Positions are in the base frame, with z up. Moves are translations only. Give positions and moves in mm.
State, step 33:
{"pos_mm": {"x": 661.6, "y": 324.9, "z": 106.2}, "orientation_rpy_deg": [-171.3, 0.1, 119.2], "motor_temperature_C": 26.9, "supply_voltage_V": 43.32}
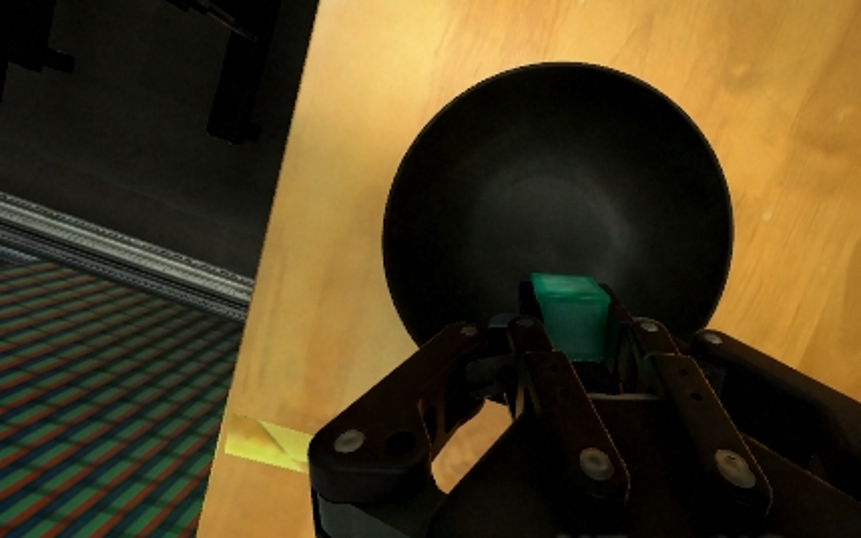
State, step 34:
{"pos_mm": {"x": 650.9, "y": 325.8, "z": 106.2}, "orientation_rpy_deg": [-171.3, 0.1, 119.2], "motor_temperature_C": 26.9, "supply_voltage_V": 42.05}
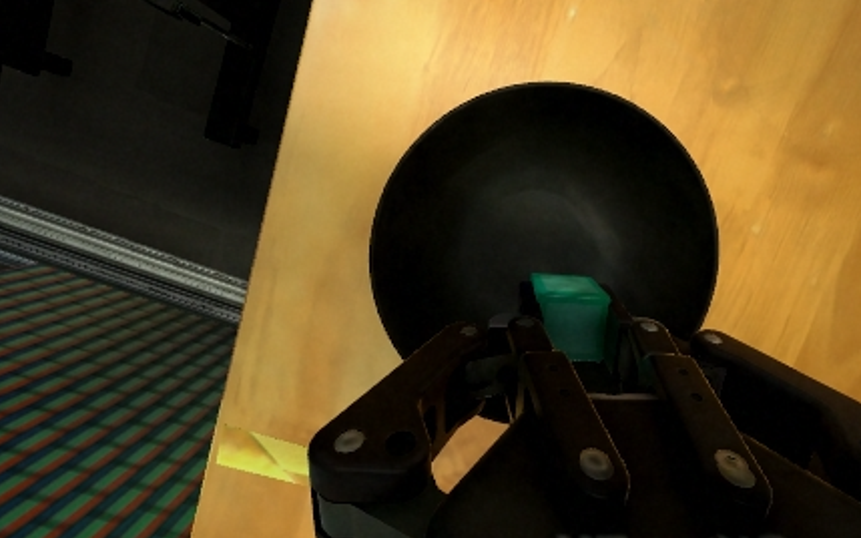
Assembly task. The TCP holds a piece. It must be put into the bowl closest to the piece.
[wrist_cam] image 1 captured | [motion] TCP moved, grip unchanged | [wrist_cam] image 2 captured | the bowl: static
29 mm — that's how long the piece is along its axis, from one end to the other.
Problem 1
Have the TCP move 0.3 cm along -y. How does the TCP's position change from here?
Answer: {"x": 0.0, "y": -3.0, "z": 0.0}
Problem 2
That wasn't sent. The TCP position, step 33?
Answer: {"x": 661.6, "y": 324.9, "z": 106.2}
